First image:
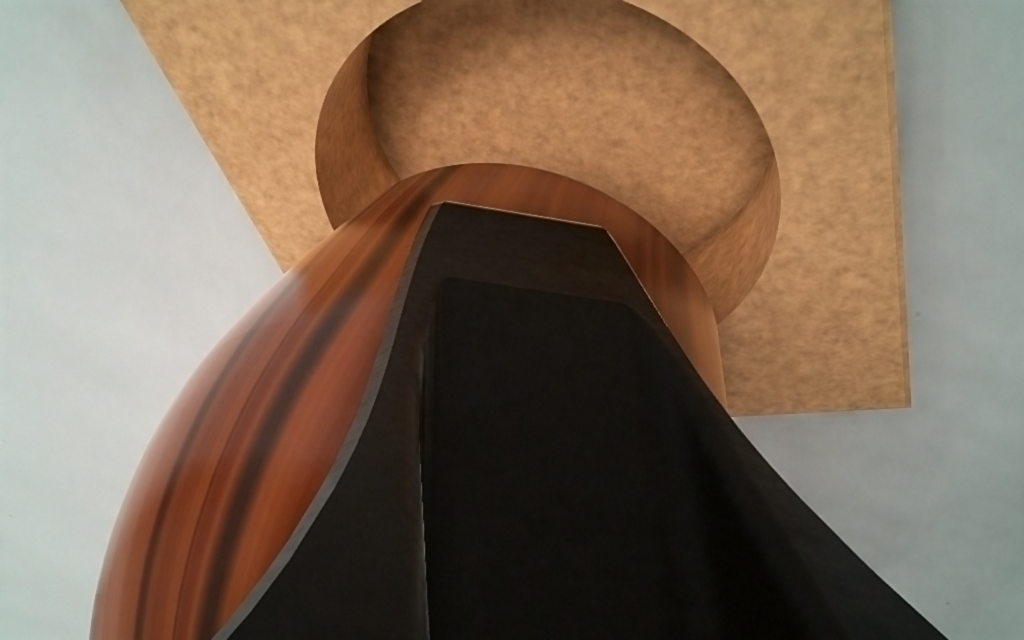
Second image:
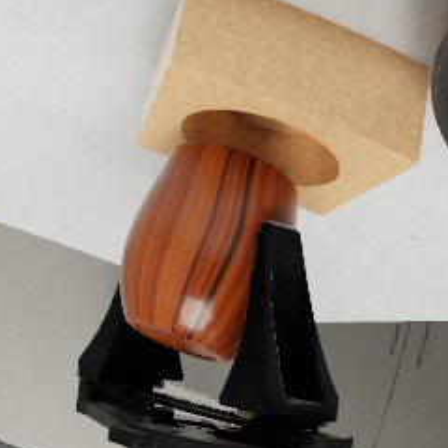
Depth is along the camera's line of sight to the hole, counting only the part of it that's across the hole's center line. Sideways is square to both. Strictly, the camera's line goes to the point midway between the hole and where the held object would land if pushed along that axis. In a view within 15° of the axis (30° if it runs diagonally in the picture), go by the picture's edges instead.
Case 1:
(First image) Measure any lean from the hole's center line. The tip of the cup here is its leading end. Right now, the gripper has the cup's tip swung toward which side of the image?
Right
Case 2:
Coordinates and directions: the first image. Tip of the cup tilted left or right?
Right
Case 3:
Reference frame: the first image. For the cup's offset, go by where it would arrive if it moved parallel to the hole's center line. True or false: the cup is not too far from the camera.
False
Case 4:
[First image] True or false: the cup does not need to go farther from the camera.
True
